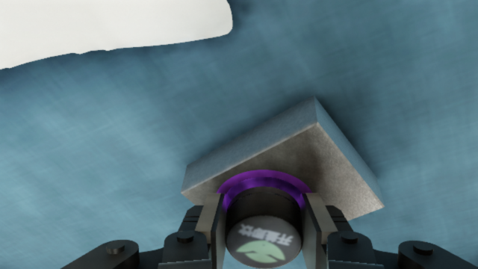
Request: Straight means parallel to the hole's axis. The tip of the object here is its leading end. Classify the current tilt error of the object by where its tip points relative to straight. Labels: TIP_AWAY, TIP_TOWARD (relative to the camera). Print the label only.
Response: TIP_AWAY

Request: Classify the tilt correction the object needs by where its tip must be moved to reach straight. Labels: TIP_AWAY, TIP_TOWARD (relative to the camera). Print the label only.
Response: TIP_TOWARD

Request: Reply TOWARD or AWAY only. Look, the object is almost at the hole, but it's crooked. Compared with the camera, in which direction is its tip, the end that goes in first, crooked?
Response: AWAY
